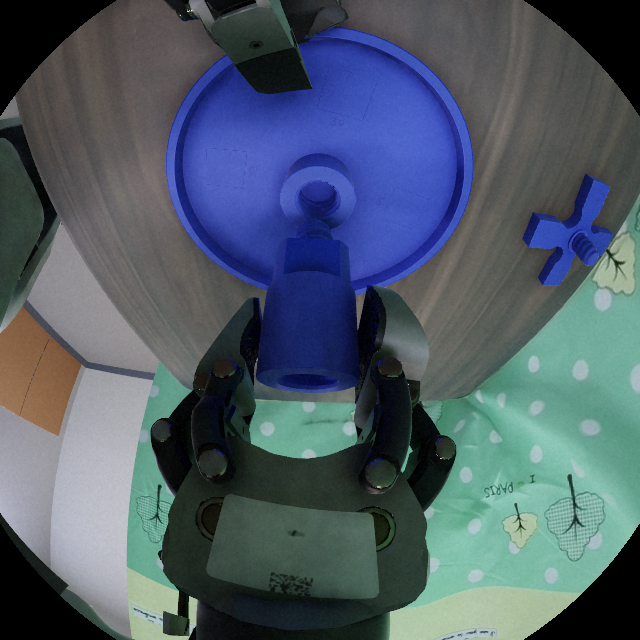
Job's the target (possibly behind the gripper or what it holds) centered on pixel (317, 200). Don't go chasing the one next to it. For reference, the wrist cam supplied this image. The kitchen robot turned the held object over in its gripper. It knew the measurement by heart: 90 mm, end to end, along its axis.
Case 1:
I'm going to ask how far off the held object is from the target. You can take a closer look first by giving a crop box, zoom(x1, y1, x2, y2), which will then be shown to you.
zoom(220, 130, 430, 340)
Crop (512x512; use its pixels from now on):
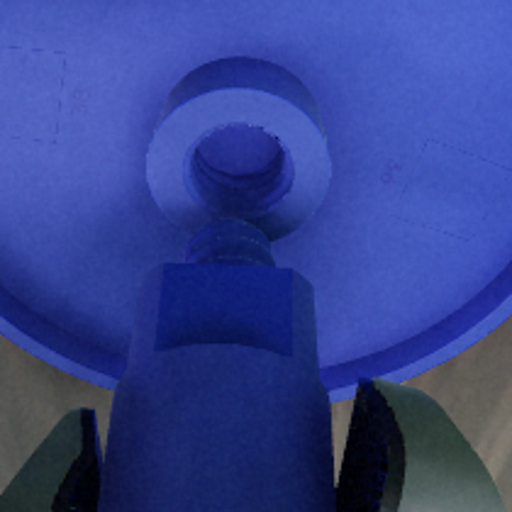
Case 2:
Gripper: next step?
Tilt the held object's tail end 9 degrees closer to the camera, pivoting on its leading end. Shift the held object 1 mm right and 17 mm closer to the camera. Then push it straight in.
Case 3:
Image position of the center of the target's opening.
(238, 171)
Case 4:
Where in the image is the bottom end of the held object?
(229, 242)
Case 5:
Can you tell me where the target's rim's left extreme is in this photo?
(183, 169)
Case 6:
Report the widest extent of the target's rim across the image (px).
110
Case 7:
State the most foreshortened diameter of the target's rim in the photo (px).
94
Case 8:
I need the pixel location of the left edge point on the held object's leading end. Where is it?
(193, 241)
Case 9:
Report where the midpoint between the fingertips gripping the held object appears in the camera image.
(222, 422)
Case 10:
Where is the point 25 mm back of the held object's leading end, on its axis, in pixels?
(225, 318)
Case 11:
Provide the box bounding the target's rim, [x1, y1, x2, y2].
[183, 122, 294, 217]
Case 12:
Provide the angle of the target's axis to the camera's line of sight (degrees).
27
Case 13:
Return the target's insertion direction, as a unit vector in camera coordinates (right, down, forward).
[0.02, -0.80, 0.60]
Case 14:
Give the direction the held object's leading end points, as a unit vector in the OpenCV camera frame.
[0.02, -0.88, 0.47]
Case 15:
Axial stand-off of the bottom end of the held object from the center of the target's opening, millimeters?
5 mm
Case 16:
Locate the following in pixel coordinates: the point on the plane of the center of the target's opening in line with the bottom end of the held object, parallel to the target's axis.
(230, 231)
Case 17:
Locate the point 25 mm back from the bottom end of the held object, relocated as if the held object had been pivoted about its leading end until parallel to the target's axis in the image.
(225, 305)
